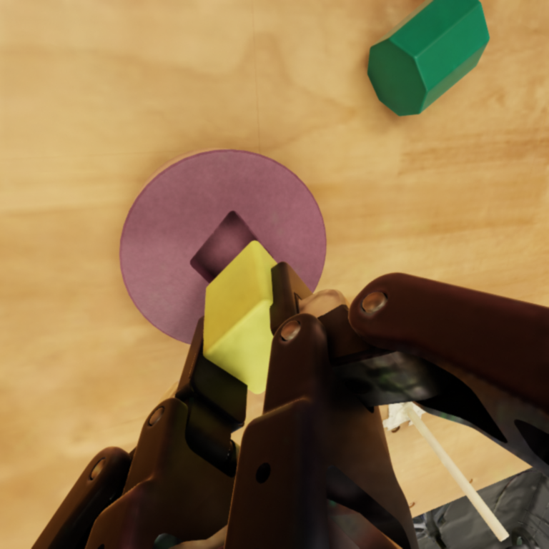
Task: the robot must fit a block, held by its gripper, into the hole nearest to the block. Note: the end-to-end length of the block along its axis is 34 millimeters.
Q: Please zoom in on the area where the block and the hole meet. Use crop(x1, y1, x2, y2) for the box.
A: crop(120, 210, 340, 430)
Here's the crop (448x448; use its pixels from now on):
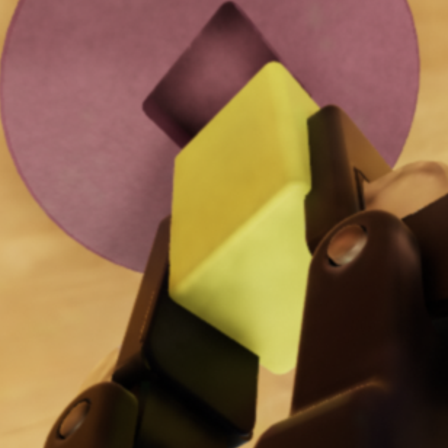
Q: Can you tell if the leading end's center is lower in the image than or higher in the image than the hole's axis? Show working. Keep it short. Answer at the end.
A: Leading end at (269, 155), hole at (230, 101)
Gap along the axis ≈ 22.7 mm
Pushed straight in, it lands at (244, 115)
Its miss has a component of 15.2 px down in the image
Scale that way ≈ 4.26 px/mm
Offset = 15.2 / 4.26 = 3.6 mm
So: lower
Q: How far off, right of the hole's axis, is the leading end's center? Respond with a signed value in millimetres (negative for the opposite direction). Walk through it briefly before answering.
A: Leading end at (269, 155), hole at (230, 101)
Gap along the axis ≈ 22.7 mm
Pushed straight in, it lands at (244, 115)
Its miss has a component of 13.1 px right
Scale that way ≈ 4.5 px/mm
Offset = 13.1 / 4.5 = 2.9 mm
So: +2.9
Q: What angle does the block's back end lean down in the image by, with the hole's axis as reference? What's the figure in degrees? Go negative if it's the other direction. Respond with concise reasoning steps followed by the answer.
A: Leading end at (269, 155)
30 mm back along its center line: (283, 271)
If it were straight, that would be at (318, 233)
The difference has a component of 35.5 px down in the image
At about 5.59 px/mm, that's 35.5 / 5.59 = 6.4 mm
Its back end leans asin(6.4 / 30) = 12° that way, so its leading end points up in the image
So: +12
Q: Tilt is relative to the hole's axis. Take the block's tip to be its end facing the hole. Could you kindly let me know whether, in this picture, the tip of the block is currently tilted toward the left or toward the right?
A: The tip is tilted toward the right.
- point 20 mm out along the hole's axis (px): (250, 135)
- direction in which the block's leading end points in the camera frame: [-0.13, -0.56, 0.82]
